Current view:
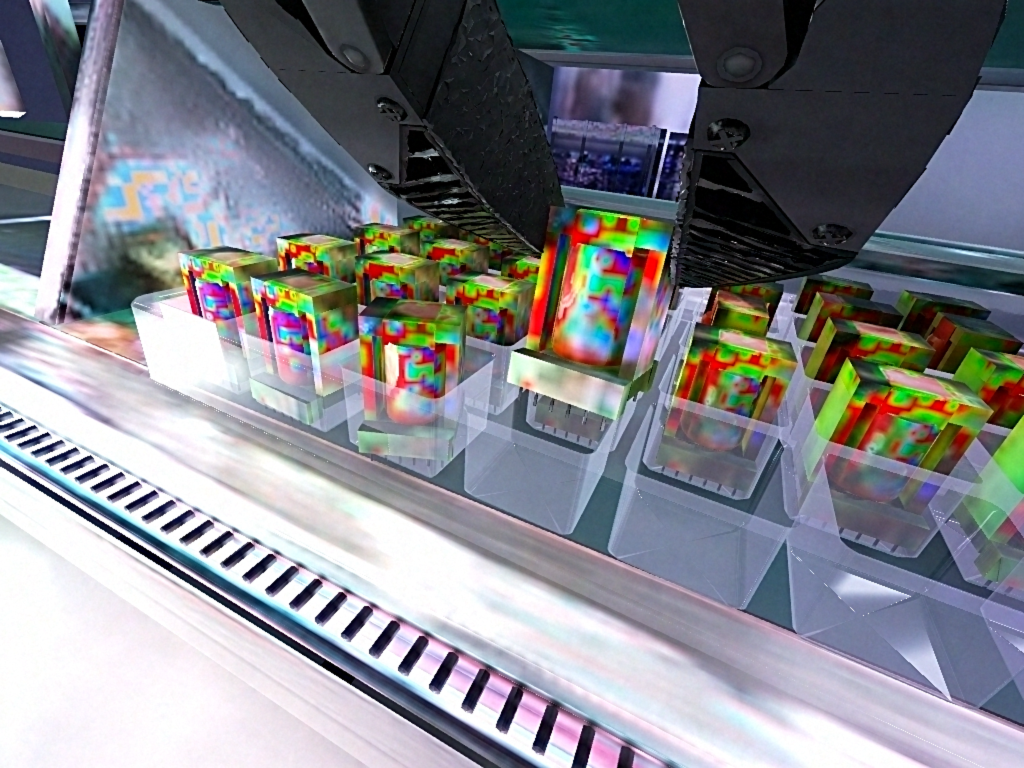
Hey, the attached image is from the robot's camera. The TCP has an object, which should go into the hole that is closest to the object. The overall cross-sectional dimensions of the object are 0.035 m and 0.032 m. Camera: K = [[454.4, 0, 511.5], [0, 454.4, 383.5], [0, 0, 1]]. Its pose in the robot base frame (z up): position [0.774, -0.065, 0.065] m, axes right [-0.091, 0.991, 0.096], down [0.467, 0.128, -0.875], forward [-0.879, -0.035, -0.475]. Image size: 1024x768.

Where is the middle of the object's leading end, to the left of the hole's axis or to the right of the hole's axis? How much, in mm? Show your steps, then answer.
Lower end at (579, 400), hole at (549, 400)
Gap along the axis ≈ 3.8 mm
Pushed straight in, it lands at (577, 411)
Its miss has a component of 29.2 px to the right
Scale that way ≈ 3.28 px/mm
Offset = 29.2 / 3.28 = 8.9 mm
=> 8.9 mm right
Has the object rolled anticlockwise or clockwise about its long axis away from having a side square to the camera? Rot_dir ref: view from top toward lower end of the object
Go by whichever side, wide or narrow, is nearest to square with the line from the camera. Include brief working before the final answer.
Across its lower end, its midline runs from (541, 387) to (620, 414)
Square to the camera, that would run from (537, 391) to (622, 410)
So it's rolled about 18° clockwise
=> clockwise
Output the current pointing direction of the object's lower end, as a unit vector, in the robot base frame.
[0.15, -0.05, -0.99]
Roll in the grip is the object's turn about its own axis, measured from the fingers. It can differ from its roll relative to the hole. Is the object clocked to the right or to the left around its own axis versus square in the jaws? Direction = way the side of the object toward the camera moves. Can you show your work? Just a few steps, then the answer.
Across its lower end, its midline runs from (541, 387) to (620, 414)
Square in the fingers, that would run from (539, 388) to (621, 413)
So it's rolled about 6° to the left
=> left
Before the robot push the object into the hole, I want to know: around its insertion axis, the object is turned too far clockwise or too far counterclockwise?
Too far clockwise
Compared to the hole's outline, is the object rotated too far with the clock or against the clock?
with
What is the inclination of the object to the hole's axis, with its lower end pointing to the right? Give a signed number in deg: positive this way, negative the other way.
-2
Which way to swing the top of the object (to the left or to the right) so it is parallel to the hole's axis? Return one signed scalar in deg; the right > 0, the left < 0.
-2
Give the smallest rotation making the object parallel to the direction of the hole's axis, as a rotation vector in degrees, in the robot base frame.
[3, 9, 0]
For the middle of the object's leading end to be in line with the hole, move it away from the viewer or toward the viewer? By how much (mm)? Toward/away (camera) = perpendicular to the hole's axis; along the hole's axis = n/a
3.3 mm away
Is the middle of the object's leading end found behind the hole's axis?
no
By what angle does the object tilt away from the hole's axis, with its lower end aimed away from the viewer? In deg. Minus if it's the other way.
-9
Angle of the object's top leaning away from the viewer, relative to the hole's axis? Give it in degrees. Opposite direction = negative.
9
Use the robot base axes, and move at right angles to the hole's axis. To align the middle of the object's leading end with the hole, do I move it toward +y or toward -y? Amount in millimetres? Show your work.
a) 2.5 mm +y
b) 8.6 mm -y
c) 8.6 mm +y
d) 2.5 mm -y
Move to the right ≈ -8.9 mm, along [0.10, 1.00, 0.00]
Move away from the viewer ≈ 3.3 mm, along [-1.00, 0.10, 0.00]
y: -8.9 × 1.0 + 3.3 × 0.1 = -8.6 mm
=> b
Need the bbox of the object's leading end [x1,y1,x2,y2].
[516, 377, 635, 431]
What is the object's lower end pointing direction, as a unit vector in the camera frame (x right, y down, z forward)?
[-0.16, 0.93, 0.34]
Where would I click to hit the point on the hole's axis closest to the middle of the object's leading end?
(551, 390)
